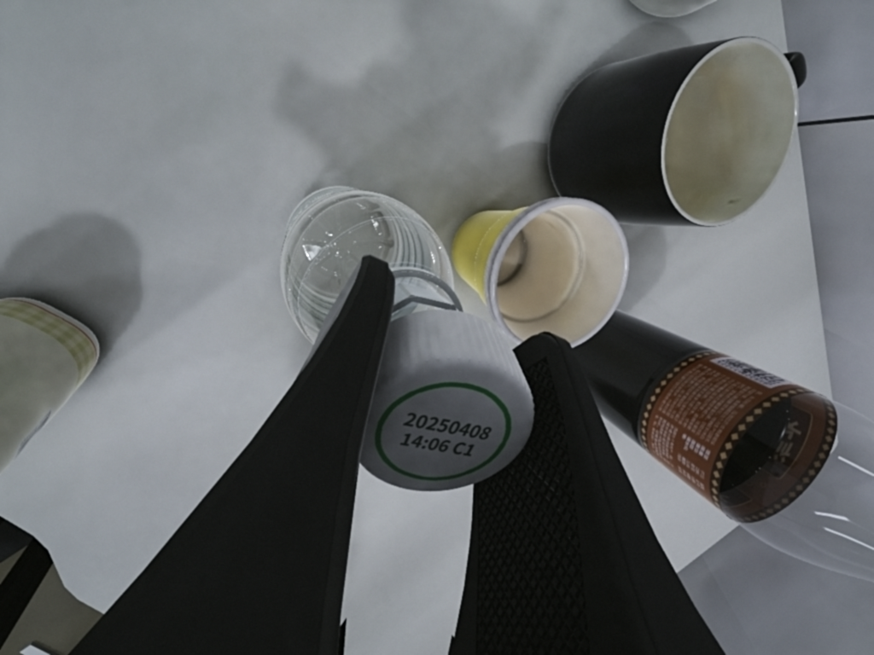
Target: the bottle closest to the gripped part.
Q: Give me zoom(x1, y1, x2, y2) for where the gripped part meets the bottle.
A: zoom(320, 260, 560, 500)
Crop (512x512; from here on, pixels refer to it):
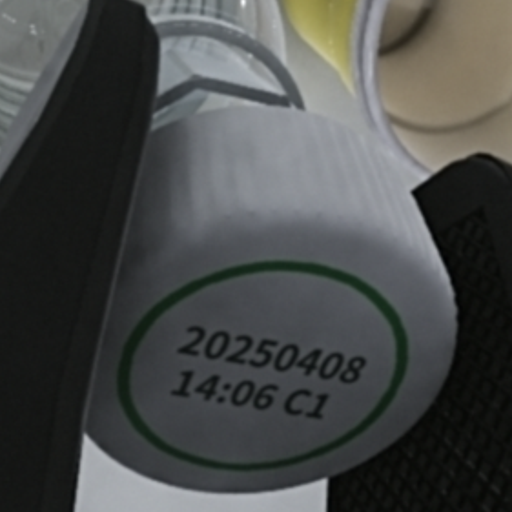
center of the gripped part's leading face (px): (243, 254)
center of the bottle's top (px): (210, 197)
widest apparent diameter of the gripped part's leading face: 353 px
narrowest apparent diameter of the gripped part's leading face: 274 px
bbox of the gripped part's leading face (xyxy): [63, 101, 415, 379]
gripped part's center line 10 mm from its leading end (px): (257, 334)
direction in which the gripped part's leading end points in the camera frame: [-0.12, -0.54, 0.84]
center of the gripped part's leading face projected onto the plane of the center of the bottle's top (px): (204, 197)

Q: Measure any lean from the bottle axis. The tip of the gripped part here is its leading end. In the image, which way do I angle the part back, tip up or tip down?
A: Tip down

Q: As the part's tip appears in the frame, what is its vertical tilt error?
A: Tip tilted up

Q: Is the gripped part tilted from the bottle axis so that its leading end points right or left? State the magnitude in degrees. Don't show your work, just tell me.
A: right, 10 degrees
